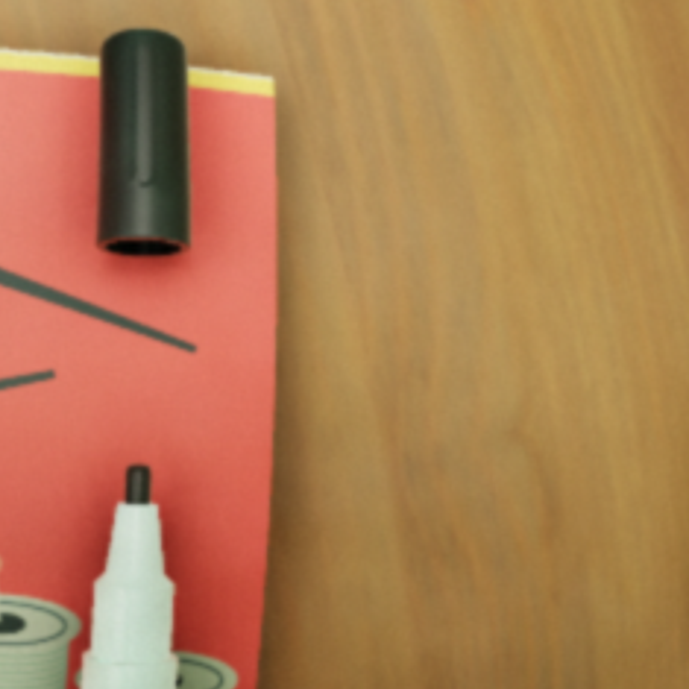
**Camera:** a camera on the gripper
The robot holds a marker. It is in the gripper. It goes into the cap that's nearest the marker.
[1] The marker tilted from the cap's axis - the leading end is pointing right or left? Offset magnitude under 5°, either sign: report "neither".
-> neither

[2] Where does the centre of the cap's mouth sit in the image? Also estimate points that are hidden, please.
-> (143, 248)

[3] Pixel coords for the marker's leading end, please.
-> (138, 464)

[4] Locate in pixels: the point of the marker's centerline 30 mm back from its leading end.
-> (129, 661)

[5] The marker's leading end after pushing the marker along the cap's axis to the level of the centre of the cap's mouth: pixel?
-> (146, 244)

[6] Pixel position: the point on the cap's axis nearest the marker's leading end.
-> (136, 463)

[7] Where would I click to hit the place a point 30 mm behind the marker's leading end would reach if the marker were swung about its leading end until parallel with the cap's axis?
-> (126, 660)

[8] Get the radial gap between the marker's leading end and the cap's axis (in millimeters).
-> 2.3 mm

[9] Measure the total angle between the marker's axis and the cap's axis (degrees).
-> 1°
